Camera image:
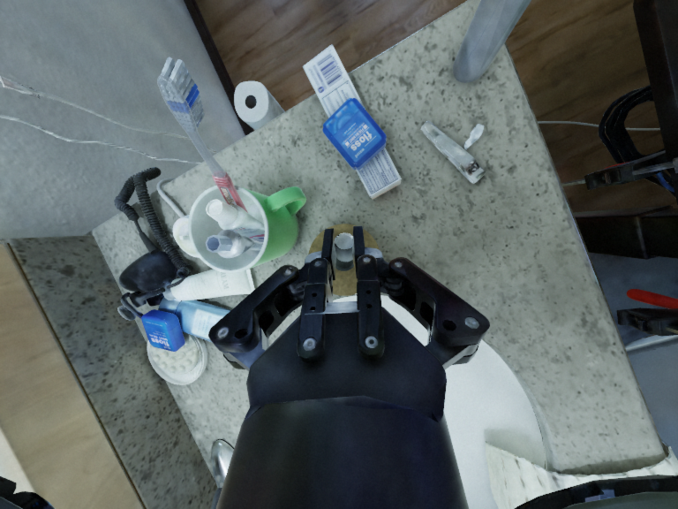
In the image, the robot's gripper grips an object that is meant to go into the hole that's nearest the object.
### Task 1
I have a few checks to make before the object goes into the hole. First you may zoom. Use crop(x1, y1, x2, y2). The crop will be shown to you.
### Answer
crop(300, 200, 400, 300)
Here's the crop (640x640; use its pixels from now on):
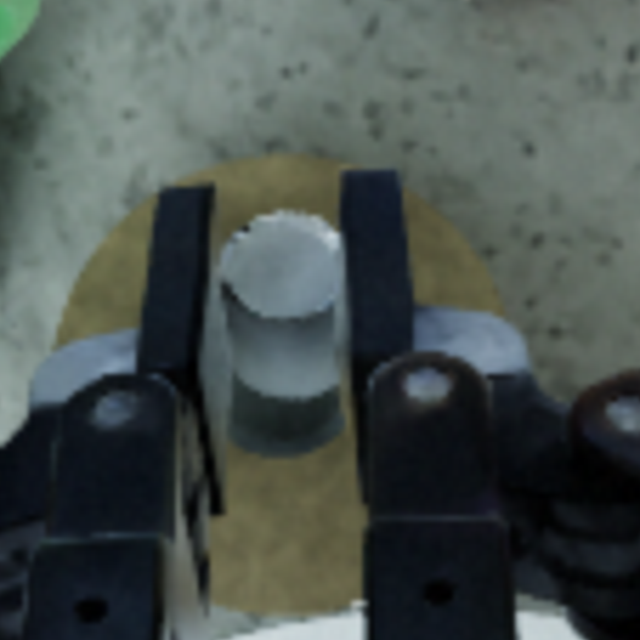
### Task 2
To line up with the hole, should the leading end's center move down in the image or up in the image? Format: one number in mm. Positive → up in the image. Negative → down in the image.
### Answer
-0.4
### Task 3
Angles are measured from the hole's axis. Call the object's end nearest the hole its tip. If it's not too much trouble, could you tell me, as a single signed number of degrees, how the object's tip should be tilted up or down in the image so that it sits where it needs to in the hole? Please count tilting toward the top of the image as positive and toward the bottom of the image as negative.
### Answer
+14°
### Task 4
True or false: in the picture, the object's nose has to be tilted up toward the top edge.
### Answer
True
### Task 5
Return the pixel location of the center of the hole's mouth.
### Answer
(280, 377)
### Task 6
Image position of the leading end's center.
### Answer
(294, 336)
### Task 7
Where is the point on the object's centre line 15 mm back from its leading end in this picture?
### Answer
(285, 283)
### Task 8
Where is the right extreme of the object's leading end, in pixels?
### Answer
(366, 334)
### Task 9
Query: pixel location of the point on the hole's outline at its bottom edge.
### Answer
(281, 443)
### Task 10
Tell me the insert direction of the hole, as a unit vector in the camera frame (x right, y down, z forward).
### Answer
[0.06, 0.19, 0.98]
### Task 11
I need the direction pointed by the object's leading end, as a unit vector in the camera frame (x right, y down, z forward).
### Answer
[0.10, 0.42, 0.90]
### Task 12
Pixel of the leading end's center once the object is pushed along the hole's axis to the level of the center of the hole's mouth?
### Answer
(301, 374)
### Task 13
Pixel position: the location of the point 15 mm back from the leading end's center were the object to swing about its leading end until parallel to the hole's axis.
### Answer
(290, 311)
